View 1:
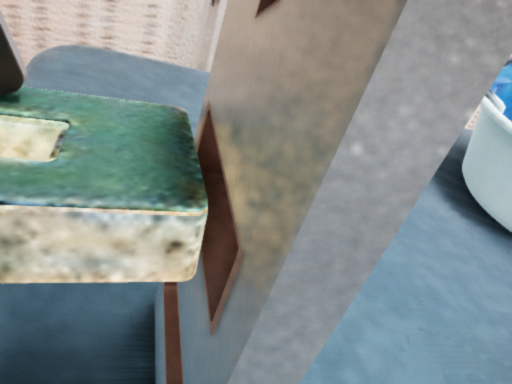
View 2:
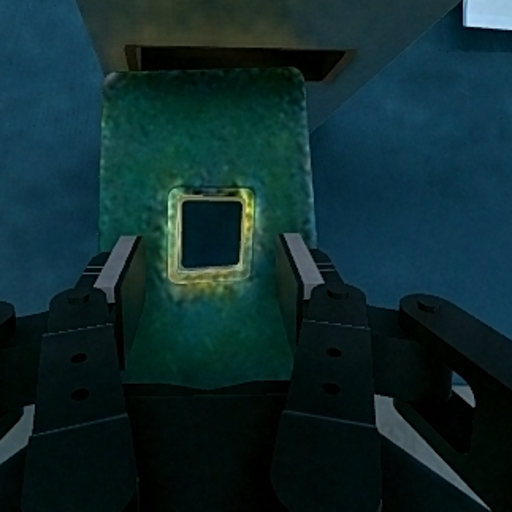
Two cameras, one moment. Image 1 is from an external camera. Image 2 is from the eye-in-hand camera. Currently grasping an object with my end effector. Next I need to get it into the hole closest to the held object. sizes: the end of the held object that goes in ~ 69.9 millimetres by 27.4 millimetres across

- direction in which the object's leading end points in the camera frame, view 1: [0.95, 0.07, 0.30]
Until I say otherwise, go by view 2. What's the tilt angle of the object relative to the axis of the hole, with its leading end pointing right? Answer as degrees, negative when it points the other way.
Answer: 0
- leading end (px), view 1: [192, 183]
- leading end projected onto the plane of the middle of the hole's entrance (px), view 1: [204, 185]
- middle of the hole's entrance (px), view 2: [238, 66]
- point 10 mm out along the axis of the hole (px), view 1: [179, 198]
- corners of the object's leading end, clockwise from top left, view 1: [189, 108], [211, 207], [196, 280], [180, 168]
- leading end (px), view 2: [205, 79]
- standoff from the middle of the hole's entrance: 4.2 mm
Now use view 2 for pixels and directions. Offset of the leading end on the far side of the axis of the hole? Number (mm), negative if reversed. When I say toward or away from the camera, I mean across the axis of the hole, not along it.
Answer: 1.4
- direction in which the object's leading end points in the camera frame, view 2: [-0.03, -0.99, 0.16]
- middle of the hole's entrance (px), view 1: [209, 201]
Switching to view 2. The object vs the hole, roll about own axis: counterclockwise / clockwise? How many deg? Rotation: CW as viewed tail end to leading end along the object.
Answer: counterclockwise, 5°
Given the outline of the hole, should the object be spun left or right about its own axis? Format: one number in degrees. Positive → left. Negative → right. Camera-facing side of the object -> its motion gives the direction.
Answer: -5
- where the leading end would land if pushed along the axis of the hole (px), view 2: [204, 68]
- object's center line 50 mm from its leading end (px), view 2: [208, 215]
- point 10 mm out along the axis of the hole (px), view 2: [239, 91]
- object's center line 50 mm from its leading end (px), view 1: [33, 172]
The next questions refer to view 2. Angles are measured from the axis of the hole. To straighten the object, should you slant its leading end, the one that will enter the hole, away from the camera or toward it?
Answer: away
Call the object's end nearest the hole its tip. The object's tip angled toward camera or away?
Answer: toward
